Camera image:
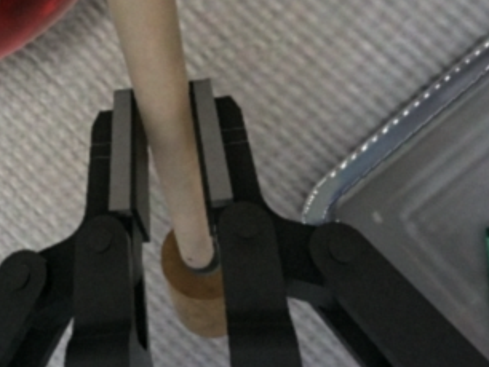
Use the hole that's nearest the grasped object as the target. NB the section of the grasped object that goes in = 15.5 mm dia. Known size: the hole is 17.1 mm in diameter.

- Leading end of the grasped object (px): x=197, y=252
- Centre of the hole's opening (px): x=203, y=254
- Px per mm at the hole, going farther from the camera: 2.1
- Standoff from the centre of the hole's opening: 3.2 mm
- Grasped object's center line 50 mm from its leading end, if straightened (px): x=185, y=190
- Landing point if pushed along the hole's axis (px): x=197, y=255
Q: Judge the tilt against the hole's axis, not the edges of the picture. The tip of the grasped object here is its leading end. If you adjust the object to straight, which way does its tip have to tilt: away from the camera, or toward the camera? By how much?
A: Toward the camera, 9 degrees
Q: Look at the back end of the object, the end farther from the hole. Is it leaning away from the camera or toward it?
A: Toward it
